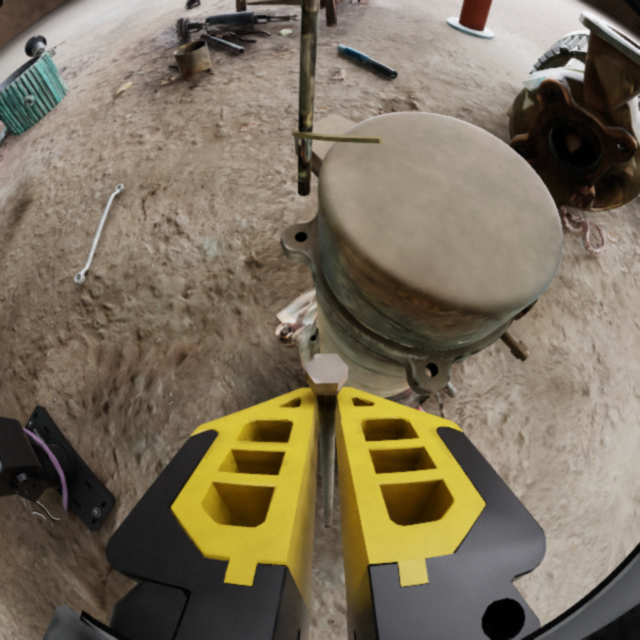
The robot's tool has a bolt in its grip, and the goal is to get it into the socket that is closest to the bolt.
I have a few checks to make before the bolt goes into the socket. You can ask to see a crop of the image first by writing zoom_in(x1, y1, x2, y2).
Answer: zoom_in(220, 110, 360, 250)
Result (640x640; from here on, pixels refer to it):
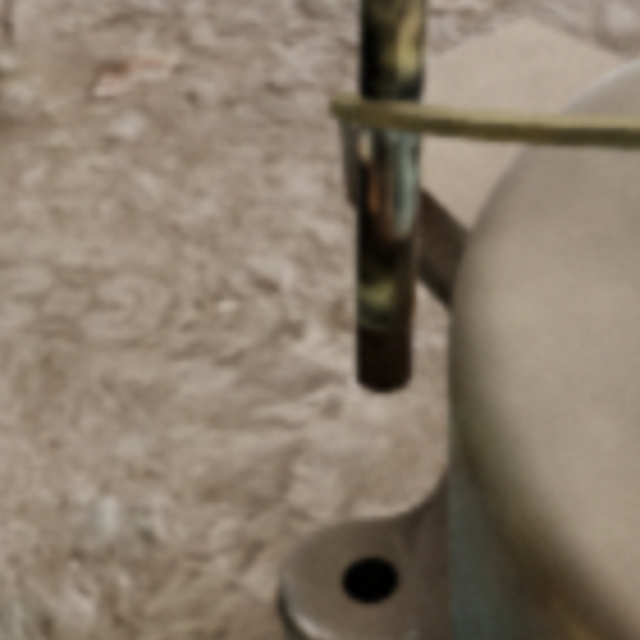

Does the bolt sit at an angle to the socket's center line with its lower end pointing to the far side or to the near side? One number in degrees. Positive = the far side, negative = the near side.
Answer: -9.8

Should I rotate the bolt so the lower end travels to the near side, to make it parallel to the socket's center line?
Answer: no

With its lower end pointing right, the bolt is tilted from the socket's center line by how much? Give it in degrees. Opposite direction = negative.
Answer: -5.5

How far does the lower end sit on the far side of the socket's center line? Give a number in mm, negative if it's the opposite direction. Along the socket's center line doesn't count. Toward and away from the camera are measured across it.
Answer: 6.1

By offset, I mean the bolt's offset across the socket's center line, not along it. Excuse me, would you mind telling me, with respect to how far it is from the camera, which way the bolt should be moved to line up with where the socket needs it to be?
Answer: Nearer the camera
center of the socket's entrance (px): (370, 580)
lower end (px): (383, 379)
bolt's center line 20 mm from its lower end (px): (388, 198)
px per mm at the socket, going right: 9.6
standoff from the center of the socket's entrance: 24.2 mm
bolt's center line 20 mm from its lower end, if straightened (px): (368, 222)
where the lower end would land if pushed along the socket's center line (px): (397, 530)
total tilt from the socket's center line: 11.2 degrees
